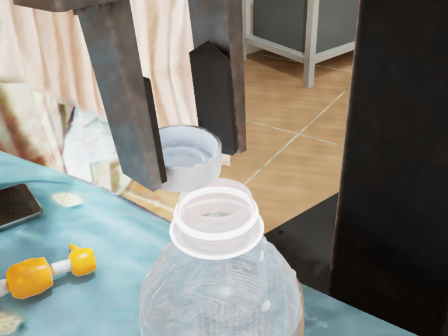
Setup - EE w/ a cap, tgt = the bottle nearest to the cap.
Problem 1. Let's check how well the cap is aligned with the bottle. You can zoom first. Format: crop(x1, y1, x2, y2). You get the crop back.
crop(60, 40, 290, 270)
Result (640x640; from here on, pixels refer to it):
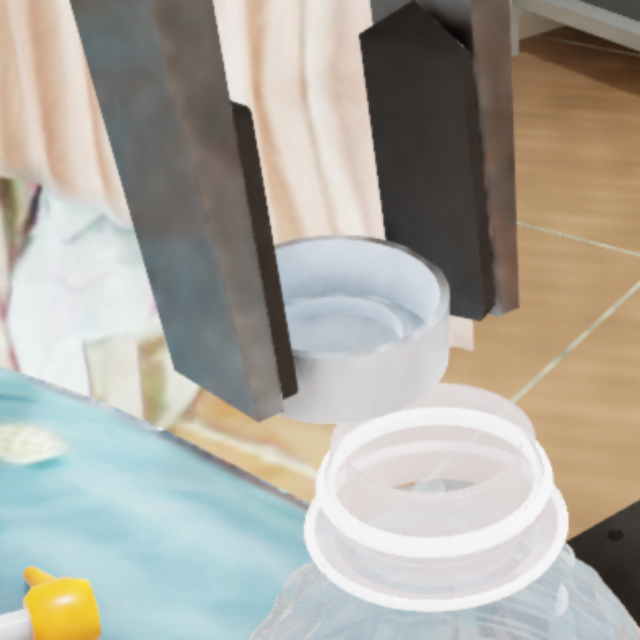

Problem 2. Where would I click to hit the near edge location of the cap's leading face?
(338, 428)

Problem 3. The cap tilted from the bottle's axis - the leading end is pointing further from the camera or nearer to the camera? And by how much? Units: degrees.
Further, 3°

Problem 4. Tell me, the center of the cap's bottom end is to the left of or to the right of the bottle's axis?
Left

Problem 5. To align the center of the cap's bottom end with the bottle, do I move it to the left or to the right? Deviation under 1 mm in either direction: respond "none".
Right

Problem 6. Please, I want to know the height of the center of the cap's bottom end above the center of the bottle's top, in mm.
5 mm

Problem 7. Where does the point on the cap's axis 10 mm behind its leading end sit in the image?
(334, 304)

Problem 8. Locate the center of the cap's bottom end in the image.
(336, 359)

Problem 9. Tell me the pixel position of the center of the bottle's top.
(432, 439)

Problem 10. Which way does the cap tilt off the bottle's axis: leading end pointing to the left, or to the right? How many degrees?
Left, 2°

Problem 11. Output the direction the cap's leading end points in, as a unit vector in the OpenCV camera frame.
[-0.02, 0.82, 0.57]

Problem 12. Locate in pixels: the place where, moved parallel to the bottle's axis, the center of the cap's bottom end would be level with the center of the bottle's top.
(339, 388)

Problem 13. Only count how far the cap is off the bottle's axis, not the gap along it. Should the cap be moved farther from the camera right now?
No

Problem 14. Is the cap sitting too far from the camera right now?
Yes
